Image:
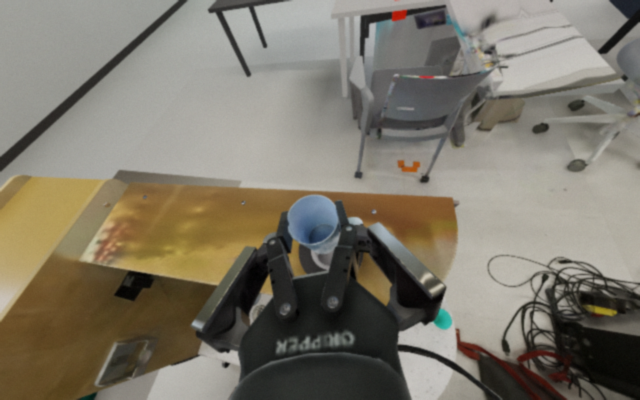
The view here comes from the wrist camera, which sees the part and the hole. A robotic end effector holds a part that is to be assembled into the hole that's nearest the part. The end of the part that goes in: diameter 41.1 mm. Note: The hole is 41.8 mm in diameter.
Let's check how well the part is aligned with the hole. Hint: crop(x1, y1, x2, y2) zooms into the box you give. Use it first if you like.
crop(270, 200, 370, 300)
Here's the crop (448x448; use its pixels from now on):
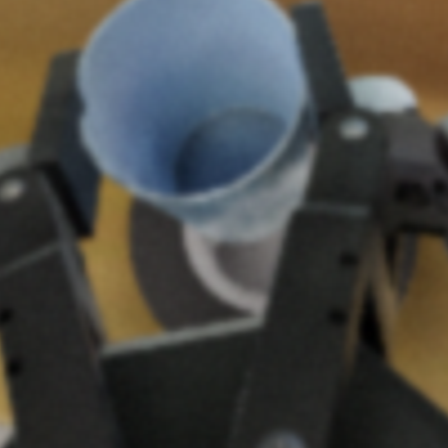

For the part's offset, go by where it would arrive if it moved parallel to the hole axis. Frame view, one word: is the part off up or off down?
up

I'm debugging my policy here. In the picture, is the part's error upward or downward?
Upward

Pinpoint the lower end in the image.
(240, 172)

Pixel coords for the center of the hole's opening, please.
(269, 220)

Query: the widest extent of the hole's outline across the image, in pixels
144

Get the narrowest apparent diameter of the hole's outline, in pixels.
140

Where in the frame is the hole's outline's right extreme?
(340, 217)

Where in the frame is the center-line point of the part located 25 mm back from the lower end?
(223, 143)

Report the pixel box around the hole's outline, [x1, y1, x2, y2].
[200, 151, 340, 294]

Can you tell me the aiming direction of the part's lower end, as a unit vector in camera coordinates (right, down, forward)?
[0.18, 0.46, 0.87]

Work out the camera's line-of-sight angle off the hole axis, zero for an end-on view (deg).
14

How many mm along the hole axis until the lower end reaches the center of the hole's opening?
Hard to tell from nearly end-on: roughly 6 to 33 mm. A side view would help.

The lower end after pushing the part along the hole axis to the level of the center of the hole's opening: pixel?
(254, 197)
